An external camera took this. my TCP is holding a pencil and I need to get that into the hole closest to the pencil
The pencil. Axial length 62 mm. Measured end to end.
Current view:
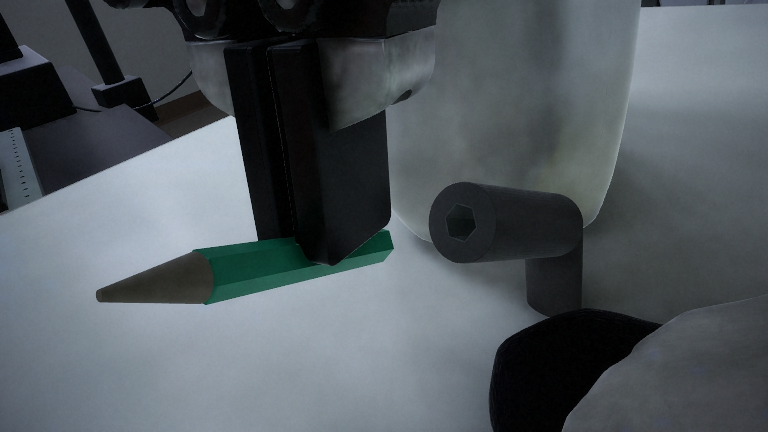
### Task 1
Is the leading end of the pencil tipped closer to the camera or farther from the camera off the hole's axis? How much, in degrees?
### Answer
Farther, 10°
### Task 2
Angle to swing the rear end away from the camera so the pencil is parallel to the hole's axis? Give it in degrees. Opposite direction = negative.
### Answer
10
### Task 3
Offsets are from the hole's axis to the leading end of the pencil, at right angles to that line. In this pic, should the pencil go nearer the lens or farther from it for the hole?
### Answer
Nearer
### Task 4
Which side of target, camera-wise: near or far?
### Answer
Far.
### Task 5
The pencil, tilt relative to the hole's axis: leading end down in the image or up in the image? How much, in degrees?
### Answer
Up, 5°
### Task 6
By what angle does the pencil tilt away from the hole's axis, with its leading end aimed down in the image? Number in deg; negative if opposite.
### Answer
-5
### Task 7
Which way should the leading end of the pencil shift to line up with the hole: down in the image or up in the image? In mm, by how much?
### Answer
Up, 4.9 mm
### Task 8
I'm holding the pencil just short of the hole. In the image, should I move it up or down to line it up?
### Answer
up
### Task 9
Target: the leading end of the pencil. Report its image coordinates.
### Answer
(379, 243)
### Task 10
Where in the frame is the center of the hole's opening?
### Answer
(460, 222)
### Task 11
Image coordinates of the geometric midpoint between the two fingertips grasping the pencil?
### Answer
(329, 236)
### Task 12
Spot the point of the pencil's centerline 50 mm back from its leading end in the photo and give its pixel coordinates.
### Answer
(184, 279)
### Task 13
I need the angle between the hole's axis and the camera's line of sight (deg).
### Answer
35°
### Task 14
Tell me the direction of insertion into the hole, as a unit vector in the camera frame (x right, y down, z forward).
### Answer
[0.69, 0.02, 0.73]
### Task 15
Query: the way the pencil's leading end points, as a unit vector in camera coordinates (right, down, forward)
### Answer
[0.55, -0.06, 0.83]
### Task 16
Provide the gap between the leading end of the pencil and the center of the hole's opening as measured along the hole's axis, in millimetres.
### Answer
18.1 mm
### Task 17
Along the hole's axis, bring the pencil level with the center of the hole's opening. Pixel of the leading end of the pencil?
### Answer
(429, 242)
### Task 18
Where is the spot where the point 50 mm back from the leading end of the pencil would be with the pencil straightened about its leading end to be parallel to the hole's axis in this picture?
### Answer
(154, 248)
